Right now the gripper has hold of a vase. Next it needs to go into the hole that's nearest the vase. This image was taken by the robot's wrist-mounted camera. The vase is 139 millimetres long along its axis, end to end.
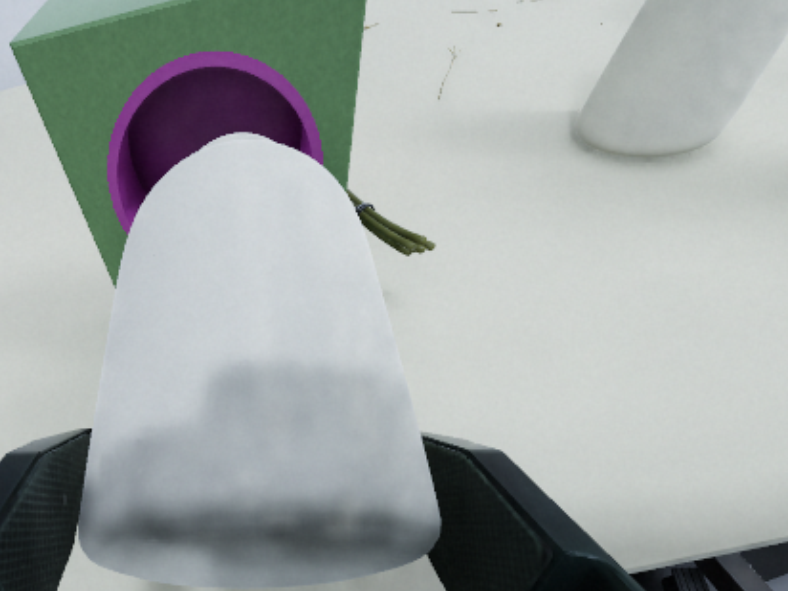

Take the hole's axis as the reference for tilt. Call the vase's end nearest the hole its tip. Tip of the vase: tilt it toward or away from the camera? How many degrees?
Away, 5°
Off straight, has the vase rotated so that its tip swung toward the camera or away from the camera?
Toward the camera
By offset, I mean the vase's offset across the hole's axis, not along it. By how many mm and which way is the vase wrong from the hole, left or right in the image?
9.1 mm right
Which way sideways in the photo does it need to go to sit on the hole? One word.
left
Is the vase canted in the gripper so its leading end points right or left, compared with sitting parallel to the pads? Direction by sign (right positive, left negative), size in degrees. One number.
0
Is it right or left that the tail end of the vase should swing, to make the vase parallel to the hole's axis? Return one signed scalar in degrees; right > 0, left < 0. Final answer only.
1
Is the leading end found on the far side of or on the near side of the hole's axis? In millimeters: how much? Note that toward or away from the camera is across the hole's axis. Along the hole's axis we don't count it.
0.8 mm to the near side
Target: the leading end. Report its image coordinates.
(238, 199)
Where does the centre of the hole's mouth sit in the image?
(214, 191)
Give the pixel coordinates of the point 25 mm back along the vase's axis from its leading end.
(239, 241)
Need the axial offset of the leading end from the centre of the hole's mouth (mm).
9.2
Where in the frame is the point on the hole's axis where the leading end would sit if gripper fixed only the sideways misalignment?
(214, 203)
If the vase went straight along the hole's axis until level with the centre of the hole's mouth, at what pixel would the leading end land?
(237, 188)
